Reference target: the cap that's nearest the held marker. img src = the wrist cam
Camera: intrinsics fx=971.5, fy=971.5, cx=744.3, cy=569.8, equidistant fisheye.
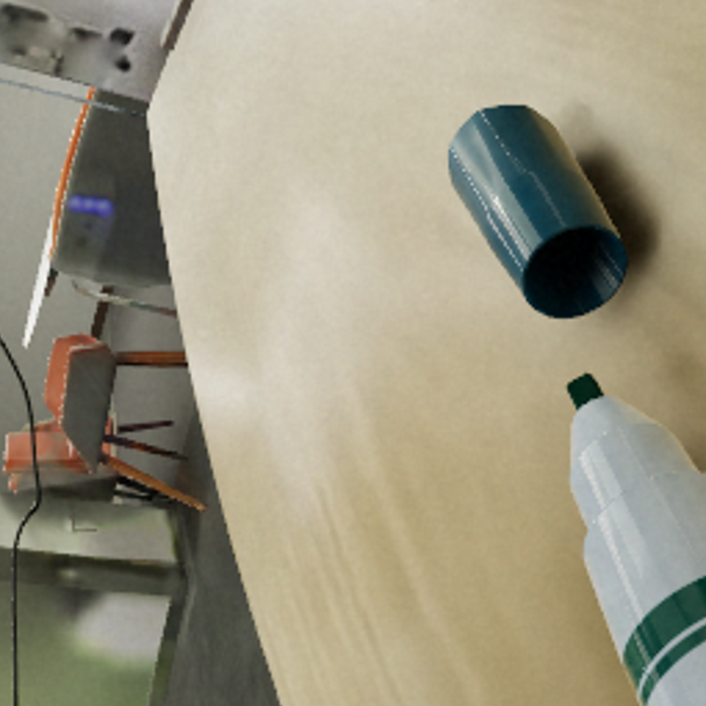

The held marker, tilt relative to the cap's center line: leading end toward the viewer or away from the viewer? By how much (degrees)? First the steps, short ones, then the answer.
If it were straight, the held marker would be seen about 43° from end-on
It's seen about 43° from end-on
Its back end leans 43 - 43 = 0°
Final answer: 0 deg
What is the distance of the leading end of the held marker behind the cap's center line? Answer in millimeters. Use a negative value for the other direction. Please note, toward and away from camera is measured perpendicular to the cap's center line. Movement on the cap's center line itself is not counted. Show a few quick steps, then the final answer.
Leading end at (581, 382), cap at (575, 273)
Gap along the axis ≈ 15.8 mm
Pushed straight in, it lands at (540, 306)
Its miss has a component of 11.4 px away from the viewer
Scale that way ≈ 6.28 px/mm
Offset = 11.4 / 6.28 = 1.8 mm
Final answer: 1.8
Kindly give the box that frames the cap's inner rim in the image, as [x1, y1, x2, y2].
[525, 227, 624, 316]
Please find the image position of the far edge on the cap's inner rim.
(594, 308)
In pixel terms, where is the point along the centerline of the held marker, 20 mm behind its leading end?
(644, 503)
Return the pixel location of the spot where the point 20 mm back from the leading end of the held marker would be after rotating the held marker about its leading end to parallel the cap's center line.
(647, 503)
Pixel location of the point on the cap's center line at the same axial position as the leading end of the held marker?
(620, 346)
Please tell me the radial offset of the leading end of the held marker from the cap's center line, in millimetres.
6.1
